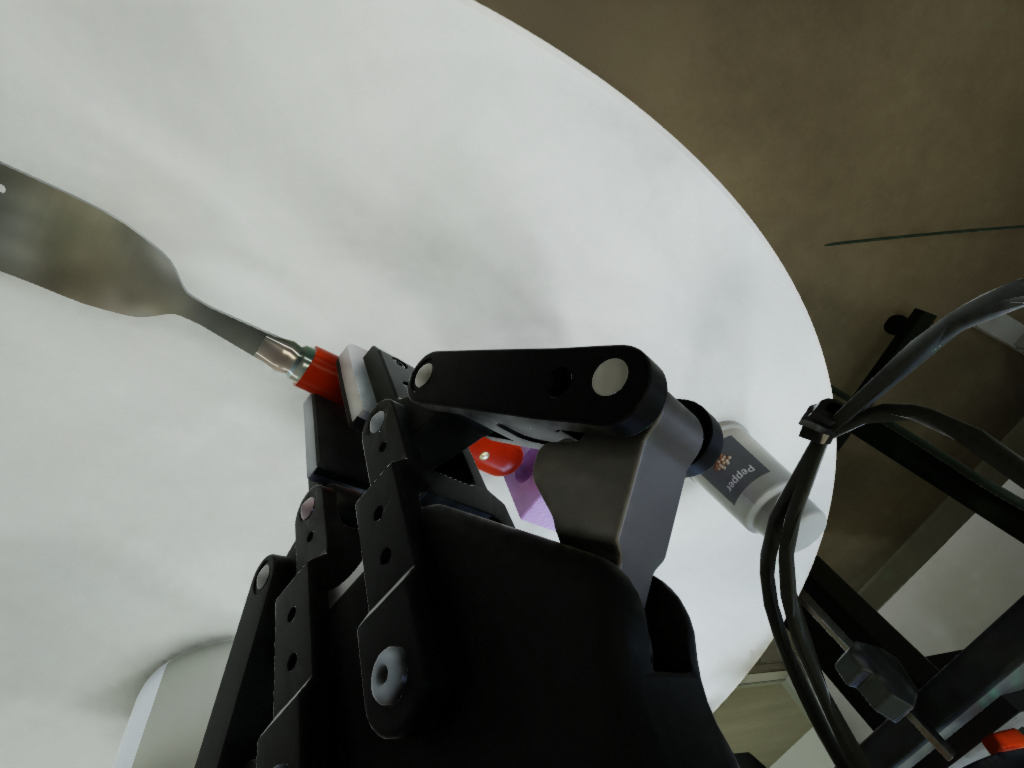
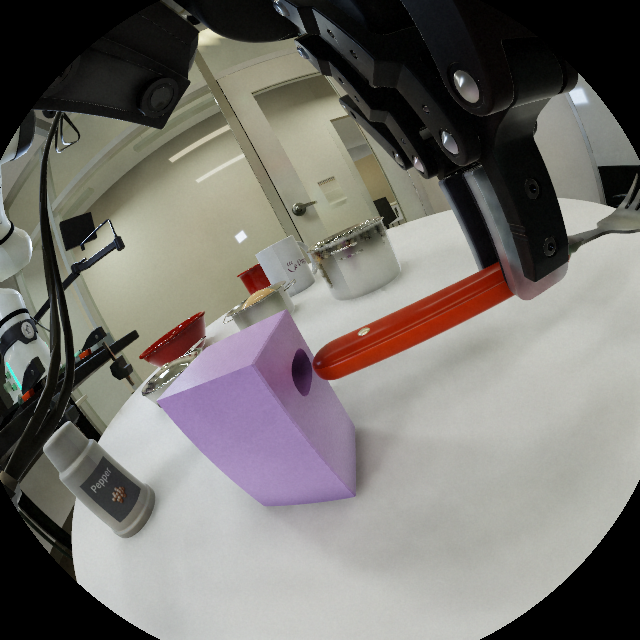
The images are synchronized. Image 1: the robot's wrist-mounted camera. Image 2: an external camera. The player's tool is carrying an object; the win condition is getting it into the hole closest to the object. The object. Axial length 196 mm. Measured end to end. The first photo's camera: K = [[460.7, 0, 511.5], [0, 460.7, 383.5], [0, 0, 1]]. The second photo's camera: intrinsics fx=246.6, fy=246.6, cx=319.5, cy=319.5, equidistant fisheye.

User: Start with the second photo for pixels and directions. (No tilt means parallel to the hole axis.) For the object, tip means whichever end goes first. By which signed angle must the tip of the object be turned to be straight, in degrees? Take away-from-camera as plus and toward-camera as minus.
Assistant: -3.8°
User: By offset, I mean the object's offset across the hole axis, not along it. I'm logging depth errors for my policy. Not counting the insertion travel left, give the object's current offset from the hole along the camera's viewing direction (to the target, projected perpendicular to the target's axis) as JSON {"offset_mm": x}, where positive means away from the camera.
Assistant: {"offset_mm": 5}
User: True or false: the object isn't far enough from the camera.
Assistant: False
